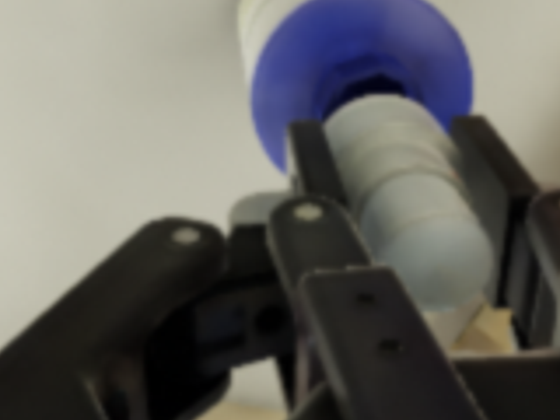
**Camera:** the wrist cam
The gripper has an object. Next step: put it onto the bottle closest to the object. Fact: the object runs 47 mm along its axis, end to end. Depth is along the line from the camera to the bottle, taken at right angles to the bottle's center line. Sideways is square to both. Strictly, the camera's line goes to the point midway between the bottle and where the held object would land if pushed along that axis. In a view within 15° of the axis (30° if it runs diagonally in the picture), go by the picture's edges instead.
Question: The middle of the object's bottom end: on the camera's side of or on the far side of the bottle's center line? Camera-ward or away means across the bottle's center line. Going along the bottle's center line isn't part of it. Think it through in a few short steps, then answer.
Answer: Leading end at (377, 159), bottle at (375, 119)
Gap along the axis ≈ 5.3 mm
Pushed straight on, it lands at (373, 151)
Its miss has a component of 26.9 px away from the camera
Scale that way ≈ 4.54 px/mm
Offset = 26.9 / 4.54 = 5.9 mm
Answer: Far side
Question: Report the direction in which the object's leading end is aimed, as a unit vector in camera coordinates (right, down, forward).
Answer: [0.01, -0.36, 0.93]
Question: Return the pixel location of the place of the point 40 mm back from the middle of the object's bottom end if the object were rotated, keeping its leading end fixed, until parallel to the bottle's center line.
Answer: (421, 238)
